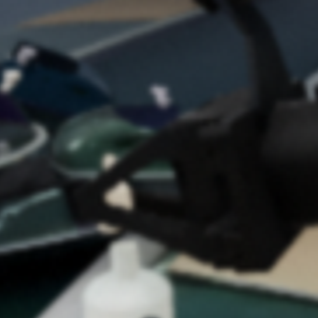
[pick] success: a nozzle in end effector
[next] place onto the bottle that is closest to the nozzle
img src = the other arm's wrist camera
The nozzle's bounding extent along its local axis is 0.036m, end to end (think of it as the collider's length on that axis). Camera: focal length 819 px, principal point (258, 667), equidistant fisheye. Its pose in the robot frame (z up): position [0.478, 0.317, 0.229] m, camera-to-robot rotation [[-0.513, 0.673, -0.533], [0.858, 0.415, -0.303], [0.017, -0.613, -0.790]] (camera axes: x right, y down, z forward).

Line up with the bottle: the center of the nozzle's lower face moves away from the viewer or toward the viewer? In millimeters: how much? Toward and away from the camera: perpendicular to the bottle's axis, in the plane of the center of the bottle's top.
Hard to tell from this view: somewhere between 4.0 mm toward and 15.0 mm away. A closer look or another angle would help.

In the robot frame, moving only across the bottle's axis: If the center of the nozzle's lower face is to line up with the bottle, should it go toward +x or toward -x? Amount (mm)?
Hard to tell from this view: probably between 10.0 mm -x and 1.0 mm +x. A closer look or another angle would help.

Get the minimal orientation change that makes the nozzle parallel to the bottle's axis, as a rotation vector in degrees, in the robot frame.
[-3, -1, 0]

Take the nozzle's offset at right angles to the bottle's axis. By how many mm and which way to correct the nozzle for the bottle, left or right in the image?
2.8 mm right

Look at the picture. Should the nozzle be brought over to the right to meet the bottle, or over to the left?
right

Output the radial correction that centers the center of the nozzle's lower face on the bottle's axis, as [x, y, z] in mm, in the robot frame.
[-2.4, 1.6, 0.0]

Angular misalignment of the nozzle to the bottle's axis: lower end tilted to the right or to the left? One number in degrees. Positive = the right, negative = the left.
+3

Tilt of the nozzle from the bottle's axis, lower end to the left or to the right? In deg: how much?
3° right
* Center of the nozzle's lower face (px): (116, 225)
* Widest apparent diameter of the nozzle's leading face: 35 px
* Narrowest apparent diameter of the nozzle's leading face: 11 px
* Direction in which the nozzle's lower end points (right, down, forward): [0.04, 0.62, 0.79]
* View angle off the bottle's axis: 68°
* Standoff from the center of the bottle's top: 11.7 mm
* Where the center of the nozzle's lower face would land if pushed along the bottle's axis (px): (118, 246)
